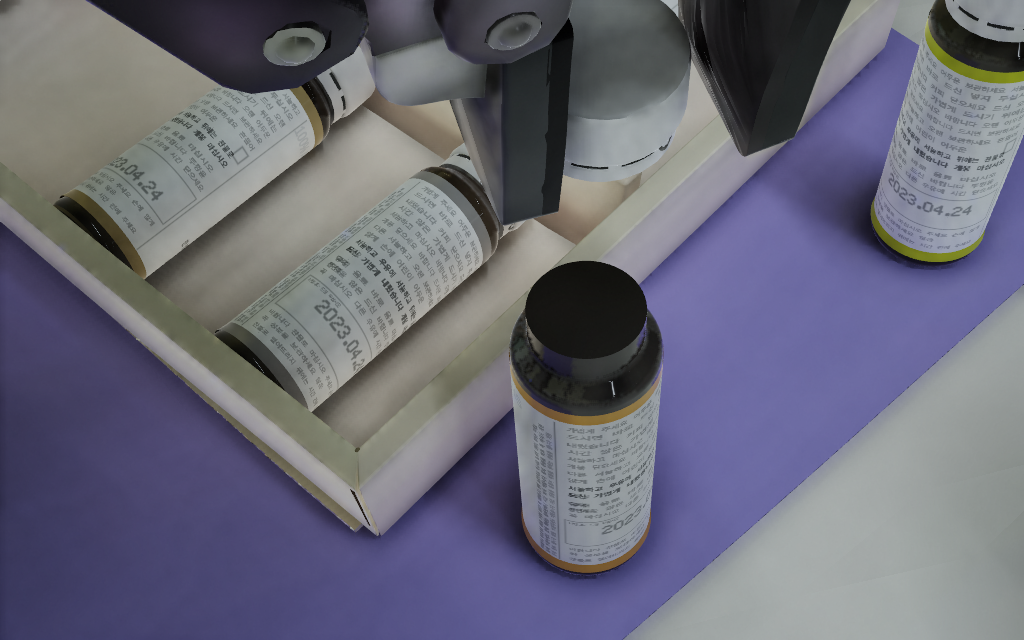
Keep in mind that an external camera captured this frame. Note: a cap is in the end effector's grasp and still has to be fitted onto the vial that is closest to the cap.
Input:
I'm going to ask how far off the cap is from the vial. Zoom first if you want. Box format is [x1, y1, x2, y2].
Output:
[350, 0, 850, 500]
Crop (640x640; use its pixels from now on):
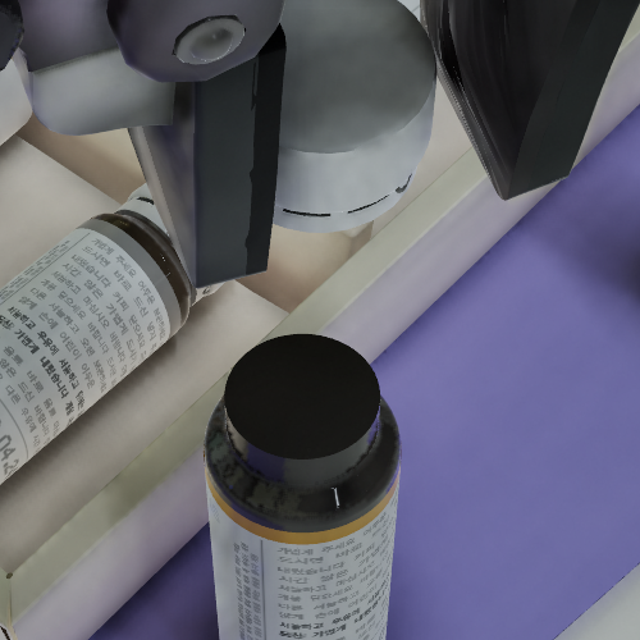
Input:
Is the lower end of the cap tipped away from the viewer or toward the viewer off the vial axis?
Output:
Away
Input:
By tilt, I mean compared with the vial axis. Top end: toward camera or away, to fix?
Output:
away
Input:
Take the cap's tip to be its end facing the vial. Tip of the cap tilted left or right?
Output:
Left
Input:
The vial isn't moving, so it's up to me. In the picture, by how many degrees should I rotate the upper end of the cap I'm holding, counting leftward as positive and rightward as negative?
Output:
1.8°
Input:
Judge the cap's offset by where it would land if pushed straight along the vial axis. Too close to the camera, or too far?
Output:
Too far.
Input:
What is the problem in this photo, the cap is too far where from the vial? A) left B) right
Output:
B
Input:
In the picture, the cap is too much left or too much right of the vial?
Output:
Too much right
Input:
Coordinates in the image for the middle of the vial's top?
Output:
(302, 394)
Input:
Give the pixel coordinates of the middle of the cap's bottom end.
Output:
(317, 147)
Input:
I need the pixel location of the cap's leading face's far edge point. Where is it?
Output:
(318, 65)
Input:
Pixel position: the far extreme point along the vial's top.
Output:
(303, 332)
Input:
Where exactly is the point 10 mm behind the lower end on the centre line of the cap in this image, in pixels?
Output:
(321, 84)
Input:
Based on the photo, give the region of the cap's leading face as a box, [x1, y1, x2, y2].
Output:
[215, 66, 419, 233]
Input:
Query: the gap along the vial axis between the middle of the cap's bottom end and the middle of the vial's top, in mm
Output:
36
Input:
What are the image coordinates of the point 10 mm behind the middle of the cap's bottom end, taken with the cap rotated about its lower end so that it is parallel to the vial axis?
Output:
(318, 73)
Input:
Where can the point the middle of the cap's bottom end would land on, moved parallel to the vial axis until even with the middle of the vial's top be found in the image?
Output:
(313, 361)
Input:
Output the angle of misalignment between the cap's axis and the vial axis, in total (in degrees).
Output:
8.4
